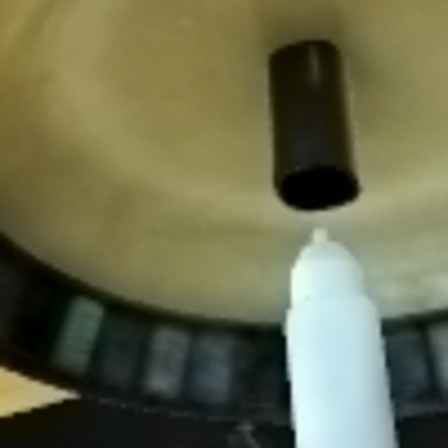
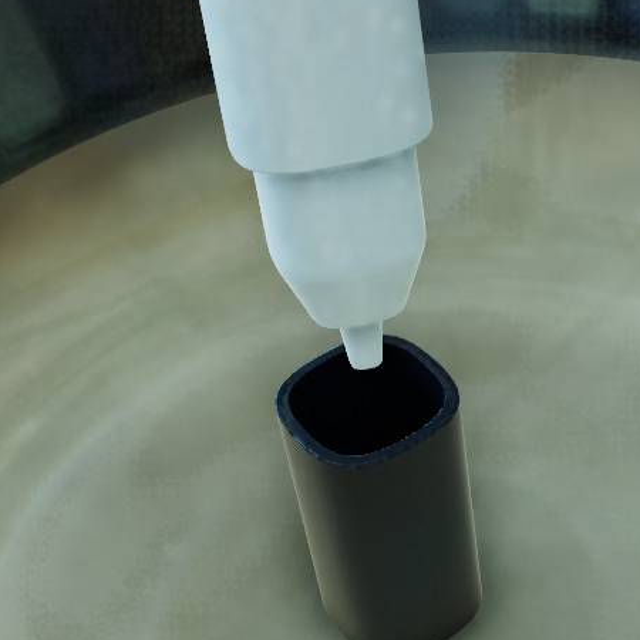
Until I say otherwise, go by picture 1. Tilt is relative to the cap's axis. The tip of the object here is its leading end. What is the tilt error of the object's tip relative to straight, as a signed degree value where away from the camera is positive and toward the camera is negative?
+12°
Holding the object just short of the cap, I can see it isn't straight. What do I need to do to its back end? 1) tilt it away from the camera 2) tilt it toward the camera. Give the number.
1
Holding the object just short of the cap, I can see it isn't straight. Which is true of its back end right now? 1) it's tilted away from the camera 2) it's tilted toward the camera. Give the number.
2
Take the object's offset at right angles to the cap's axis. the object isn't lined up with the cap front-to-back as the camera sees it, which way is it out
back, away from the camera
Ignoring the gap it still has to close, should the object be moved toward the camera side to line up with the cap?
Yes
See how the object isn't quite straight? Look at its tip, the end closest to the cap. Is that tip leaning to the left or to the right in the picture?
Left
